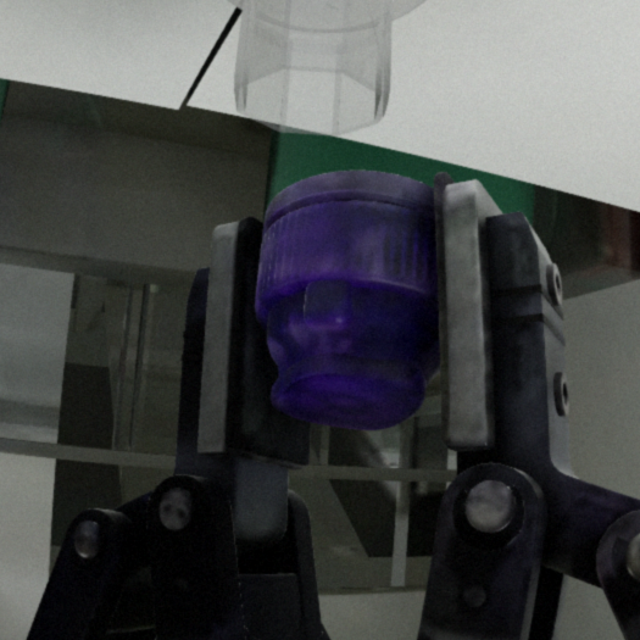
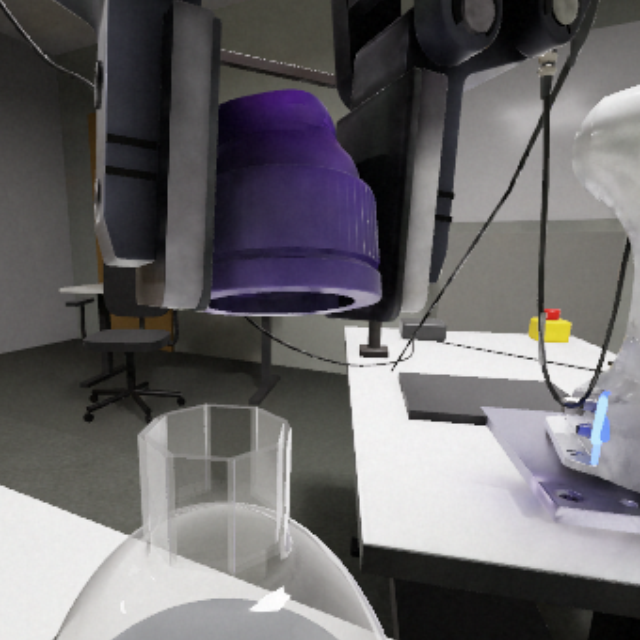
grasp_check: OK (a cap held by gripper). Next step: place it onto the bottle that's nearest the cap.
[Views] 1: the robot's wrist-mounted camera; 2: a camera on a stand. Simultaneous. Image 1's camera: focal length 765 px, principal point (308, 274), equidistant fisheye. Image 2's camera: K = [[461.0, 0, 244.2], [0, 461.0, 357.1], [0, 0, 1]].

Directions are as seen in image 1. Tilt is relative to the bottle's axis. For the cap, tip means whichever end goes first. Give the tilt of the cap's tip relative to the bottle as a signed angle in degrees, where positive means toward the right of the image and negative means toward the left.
+3°
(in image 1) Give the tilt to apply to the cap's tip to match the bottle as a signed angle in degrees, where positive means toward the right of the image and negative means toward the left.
-3°
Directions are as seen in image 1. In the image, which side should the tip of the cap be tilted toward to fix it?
Left
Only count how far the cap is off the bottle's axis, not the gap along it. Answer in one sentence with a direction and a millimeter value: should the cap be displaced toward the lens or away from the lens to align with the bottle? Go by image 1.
It should be displaced 1 mm away from the lens.
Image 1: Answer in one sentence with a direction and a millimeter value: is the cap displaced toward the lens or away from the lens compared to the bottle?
It is displaced 1 mm toward the lens.
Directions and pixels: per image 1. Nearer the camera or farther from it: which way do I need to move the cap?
Farther from it.
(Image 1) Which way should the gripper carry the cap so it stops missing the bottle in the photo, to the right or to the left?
It should carry it to the left.
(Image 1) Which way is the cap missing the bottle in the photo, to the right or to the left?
It's missing it to the right.
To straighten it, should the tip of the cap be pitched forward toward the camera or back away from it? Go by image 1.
The tip should be pitched forward toward the camera.
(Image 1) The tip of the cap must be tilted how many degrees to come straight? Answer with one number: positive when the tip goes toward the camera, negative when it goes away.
+15°
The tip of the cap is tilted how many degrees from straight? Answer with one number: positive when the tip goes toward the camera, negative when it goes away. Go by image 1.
-15°
